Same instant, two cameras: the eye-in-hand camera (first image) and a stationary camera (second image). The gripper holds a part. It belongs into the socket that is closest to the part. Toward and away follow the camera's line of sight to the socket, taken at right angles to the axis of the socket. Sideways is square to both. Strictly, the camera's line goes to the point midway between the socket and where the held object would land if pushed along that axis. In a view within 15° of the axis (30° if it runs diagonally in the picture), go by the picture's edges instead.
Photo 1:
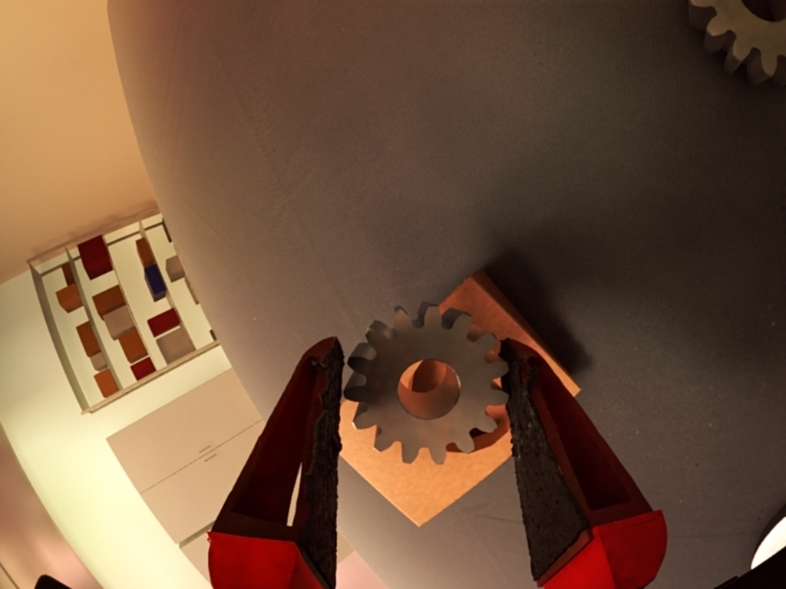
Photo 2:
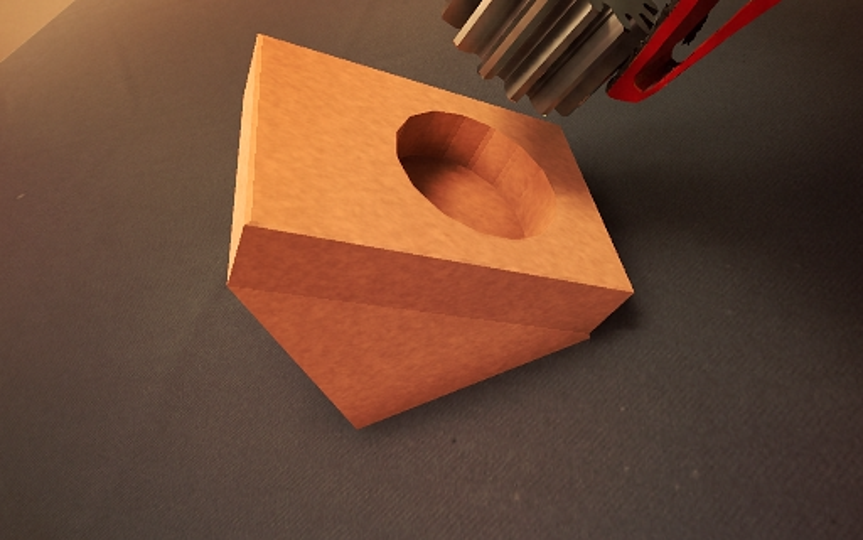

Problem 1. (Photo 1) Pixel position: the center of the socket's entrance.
[462, 401]

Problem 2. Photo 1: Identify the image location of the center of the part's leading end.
[421, 369]

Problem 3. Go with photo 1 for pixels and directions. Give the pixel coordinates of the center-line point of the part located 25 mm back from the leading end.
[428, 390]

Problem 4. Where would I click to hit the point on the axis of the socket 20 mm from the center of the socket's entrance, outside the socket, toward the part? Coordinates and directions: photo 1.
[462, 418]

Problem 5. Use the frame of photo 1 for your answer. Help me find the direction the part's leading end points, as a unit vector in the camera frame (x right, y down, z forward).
[0.01, -0.01, 1.00]

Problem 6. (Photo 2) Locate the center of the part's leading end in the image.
[513, 47]

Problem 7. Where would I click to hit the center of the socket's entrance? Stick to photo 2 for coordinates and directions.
[479, 170]

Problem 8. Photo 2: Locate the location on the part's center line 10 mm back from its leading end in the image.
[541, 14]

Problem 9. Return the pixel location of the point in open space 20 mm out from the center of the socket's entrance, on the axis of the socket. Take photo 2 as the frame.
[521, 103]

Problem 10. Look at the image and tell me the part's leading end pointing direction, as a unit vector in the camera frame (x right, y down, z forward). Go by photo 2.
[-0.53, 0.48, 0.71]

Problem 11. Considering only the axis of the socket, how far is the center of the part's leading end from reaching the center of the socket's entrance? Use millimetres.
21.7 mm

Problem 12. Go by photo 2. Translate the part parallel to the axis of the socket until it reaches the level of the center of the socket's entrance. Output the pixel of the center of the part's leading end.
[472, 119]

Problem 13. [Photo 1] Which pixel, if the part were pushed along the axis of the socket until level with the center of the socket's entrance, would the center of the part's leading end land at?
[428, 357]

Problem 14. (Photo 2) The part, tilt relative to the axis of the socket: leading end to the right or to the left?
Left

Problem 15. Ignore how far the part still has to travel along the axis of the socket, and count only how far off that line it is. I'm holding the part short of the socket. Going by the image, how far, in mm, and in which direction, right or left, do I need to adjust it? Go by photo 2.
8.1 mm, right

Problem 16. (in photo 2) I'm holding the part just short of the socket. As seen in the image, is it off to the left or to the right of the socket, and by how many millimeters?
To the left, 8.1 mm

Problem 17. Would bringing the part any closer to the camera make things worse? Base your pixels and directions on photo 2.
No

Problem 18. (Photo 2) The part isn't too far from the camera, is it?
Yes, it is.

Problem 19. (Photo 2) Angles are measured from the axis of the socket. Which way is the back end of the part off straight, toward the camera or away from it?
Toward the camera, by 3.4°.

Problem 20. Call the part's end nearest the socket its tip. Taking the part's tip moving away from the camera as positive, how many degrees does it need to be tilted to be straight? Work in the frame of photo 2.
-3.4°

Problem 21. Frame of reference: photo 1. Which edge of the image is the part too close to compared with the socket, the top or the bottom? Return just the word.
top

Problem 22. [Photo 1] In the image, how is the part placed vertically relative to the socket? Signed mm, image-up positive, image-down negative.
+16.6 mm
